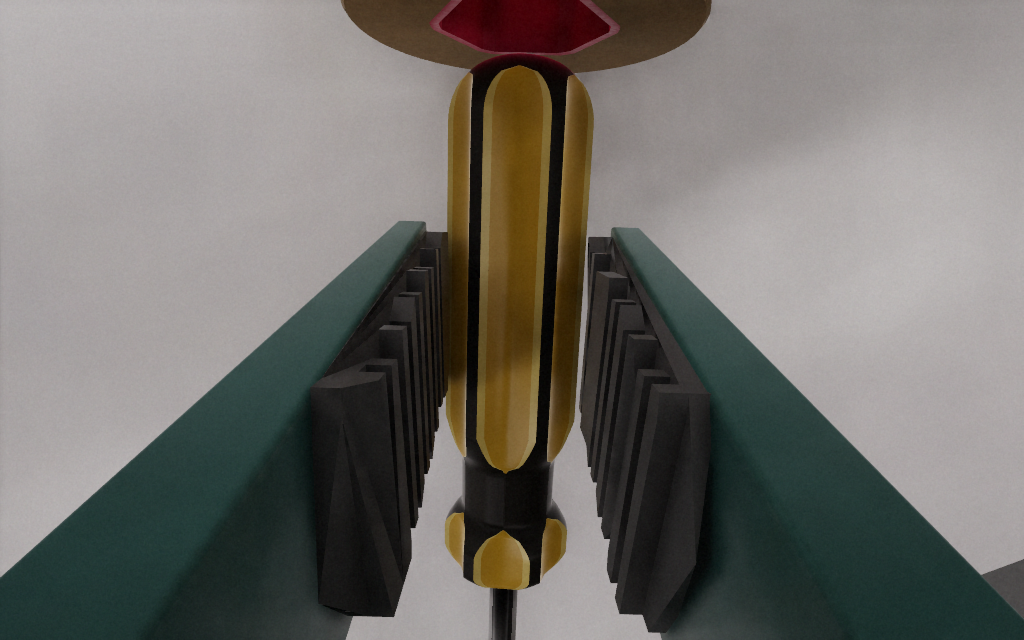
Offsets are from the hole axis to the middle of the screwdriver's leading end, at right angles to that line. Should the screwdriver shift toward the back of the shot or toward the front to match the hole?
Toward the back
